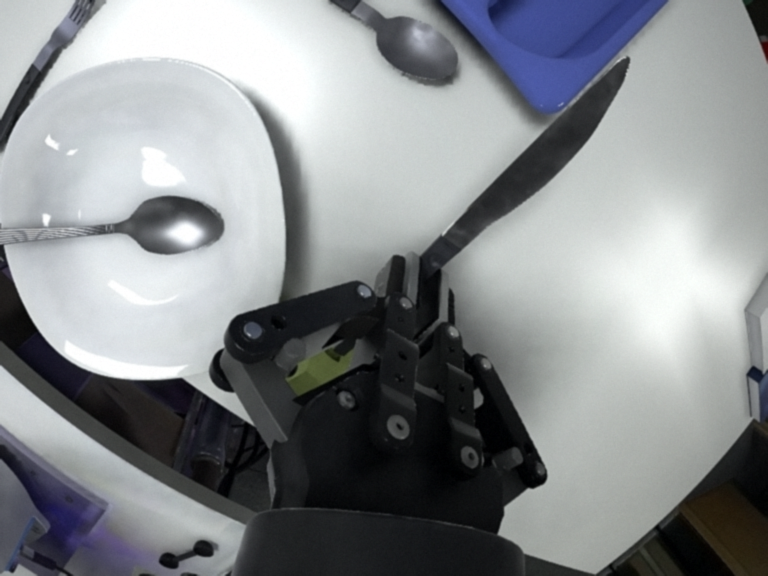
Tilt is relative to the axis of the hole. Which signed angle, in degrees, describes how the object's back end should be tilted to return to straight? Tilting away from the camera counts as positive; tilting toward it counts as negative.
+11.2°
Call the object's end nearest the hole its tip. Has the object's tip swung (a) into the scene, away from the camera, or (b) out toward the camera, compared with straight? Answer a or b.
a
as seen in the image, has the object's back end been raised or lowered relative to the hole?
it's been raised.
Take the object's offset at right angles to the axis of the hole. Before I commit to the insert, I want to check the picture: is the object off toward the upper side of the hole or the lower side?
It's off toward the lower side in the picture.
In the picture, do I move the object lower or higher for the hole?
Move it higher in the picture.
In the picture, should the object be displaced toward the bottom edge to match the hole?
No
